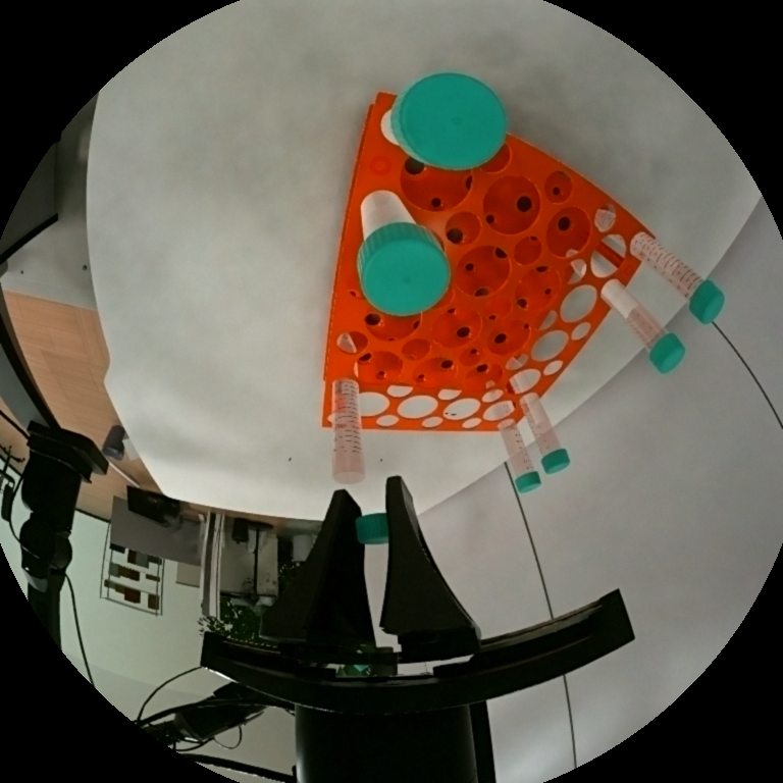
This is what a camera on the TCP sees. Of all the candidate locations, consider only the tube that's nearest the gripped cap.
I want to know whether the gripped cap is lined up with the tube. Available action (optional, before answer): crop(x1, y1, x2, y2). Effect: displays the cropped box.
crop(300, 410, 450, 560)
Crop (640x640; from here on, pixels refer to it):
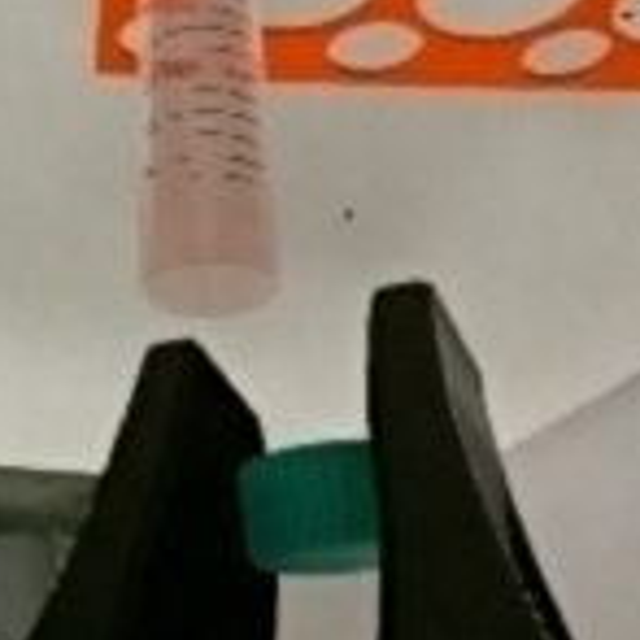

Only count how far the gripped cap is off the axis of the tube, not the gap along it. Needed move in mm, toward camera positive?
-4.0 mm

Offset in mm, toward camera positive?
4.0 mm
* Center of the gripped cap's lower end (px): [334, 466]
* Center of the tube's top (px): [211, 293]
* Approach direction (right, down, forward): [-0.11, -0.77, 0.63]
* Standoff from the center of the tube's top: 23.3 mm
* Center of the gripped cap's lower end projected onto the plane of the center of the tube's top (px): [315, 274]
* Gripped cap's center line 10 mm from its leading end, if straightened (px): [344, 554]
